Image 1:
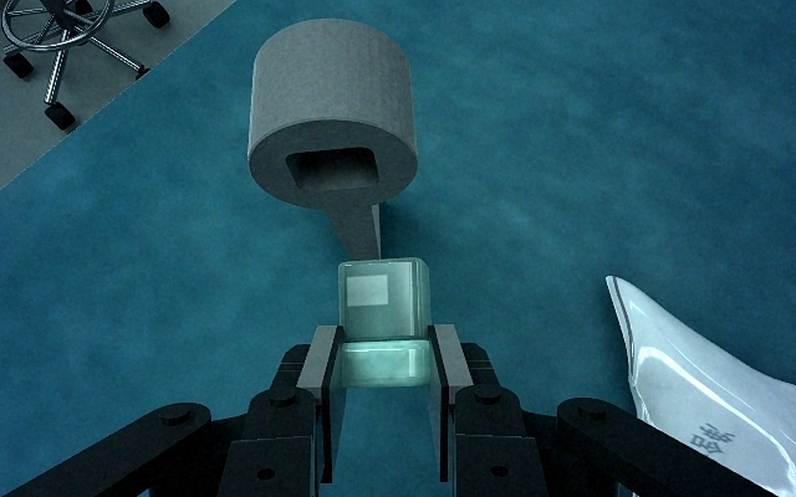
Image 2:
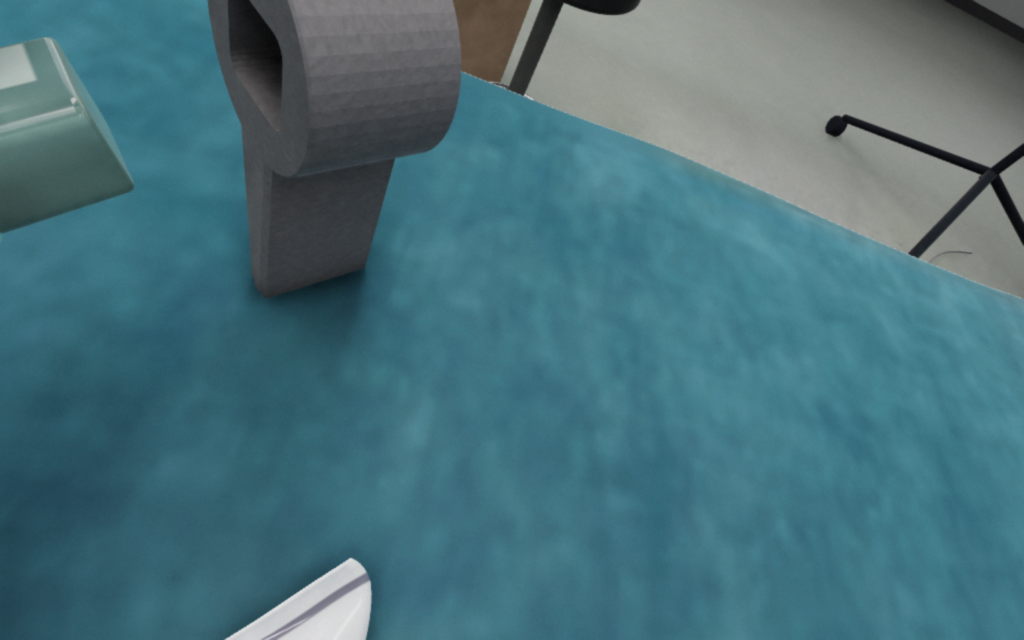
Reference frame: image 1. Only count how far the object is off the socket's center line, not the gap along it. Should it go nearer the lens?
No
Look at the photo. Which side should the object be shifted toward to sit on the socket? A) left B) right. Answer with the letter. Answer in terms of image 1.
A
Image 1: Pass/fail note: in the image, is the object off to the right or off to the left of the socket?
Off to the right
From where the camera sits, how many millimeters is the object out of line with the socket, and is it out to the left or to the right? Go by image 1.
13.7 mm, to the right
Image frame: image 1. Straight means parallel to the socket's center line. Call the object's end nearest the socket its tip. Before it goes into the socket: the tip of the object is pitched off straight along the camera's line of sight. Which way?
Toward the lens
